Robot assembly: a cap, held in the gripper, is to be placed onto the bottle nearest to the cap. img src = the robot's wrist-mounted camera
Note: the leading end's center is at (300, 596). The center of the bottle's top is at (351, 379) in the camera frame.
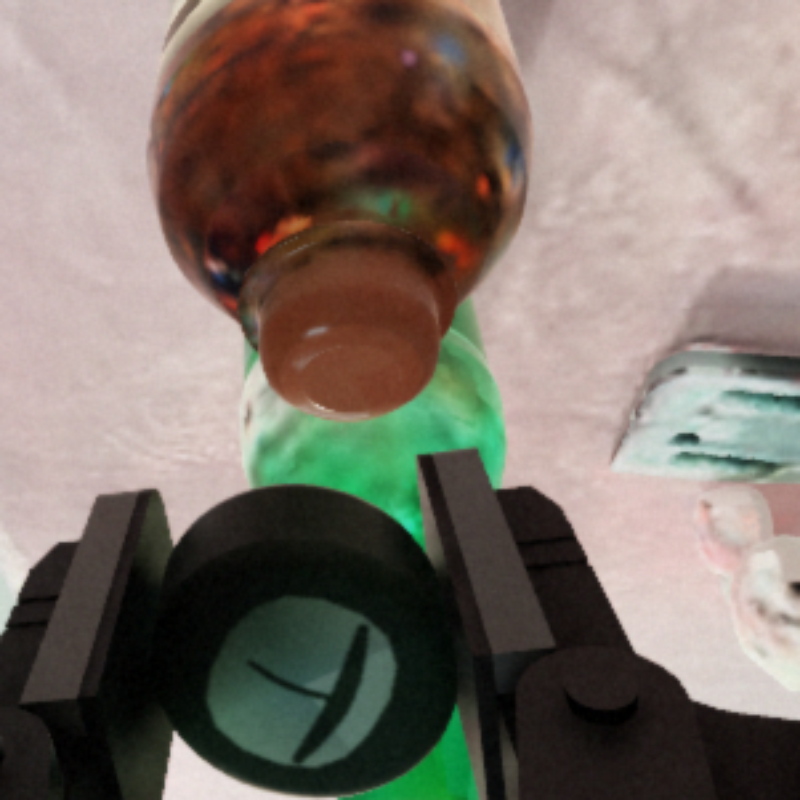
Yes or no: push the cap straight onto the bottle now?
No. Tilt the cap's back end 28° farther from the camera, pivoting on its leading end. Move the cap 7.6 mm right and 3.5 mm farther from the camera. Then guide it straight on.

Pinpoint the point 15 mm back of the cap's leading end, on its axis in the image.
(298, 680)

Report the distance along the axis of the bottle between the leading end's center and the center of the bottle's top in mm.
35.9 mm

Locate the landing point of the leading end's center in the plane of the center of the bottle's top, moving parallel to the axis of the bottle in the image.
(295, 365)

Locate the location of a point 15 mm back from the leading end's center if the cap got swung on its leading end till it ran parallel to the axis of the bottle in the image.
(302, 727)

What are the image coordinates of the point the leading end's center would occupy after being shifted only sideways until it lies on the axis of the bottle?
(368, 611)
